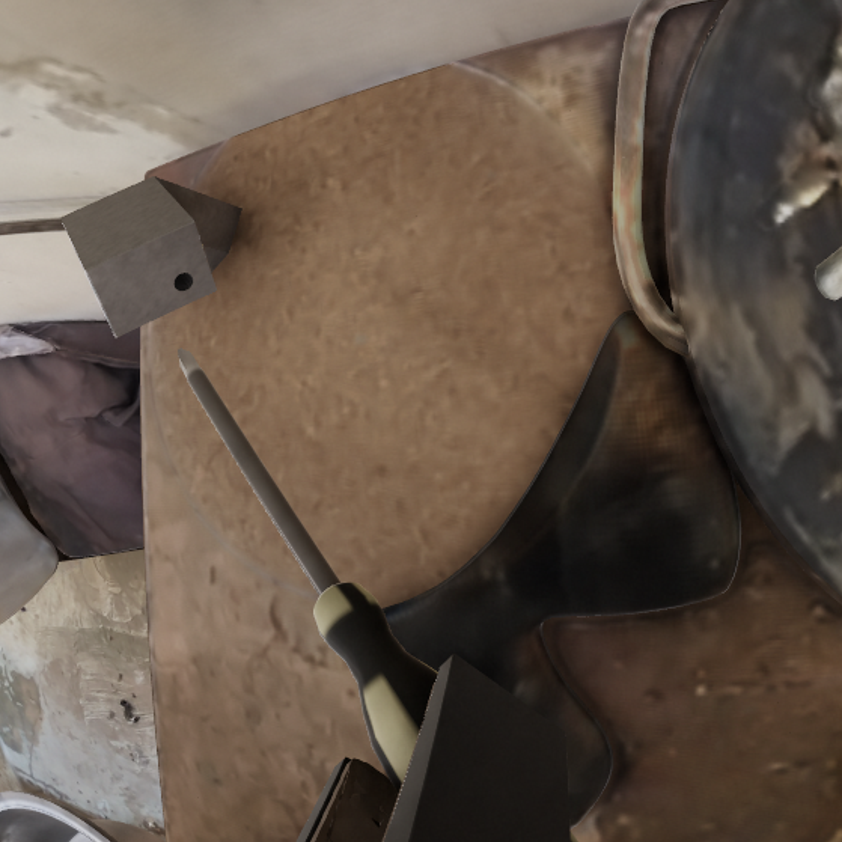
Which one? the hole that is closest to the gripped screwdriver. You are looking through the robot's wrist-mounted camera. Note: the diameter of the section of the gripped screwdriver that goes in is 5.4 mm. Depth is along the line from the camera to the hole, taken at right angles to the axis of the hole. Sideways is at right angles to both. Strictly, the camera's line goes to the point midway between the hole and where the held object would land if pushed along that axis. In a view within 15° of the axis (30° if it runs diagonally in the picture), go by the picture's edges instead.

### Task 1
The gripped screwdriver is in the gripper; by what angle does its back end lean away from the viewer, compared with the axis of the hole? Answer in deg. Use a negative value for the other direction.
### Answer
+3

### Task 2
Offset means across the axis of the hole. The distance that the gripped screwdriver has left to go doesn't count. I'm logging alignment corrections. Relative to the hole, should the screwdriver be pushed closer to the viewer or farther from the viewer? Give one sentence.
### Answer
It should be pushed closer to the viewer.

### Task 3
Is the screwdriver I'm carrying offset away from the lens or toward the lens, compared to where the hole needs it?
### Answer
It's offset away from the lens.

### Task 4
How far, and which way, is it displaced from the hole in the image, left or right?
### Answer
12.6 mm left
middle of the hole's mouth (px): (183, 282)
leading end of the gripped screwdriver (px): (179, 349)
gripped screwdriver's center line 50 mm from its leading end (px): (249, 463)
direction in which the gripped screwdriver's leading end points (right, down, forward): [-0.45, -0.59, 0.67]
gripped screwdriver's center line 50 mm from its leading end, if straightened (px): (247, 457)
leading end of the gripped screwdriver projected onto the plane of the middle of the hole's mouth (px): (153, 307)
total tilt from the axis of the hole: 3°
